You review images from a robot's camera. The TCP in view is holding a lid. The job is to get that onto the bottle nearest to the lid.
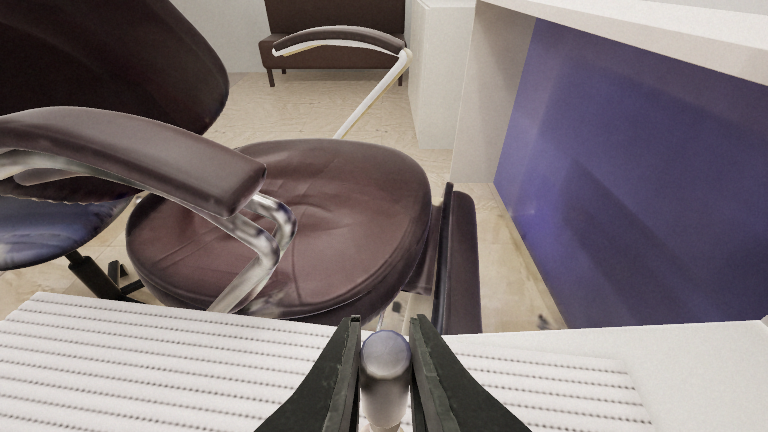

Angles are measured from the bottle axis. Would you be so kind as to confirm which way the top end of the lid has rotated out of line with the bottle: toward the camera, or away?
Toward
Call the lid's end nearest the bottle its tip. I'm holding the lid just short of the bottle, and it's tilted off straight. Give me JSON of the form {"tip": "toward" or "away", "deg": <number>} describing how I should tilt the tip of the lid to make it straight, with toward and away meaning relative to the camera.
{"tip": "toward", "deg": 3}
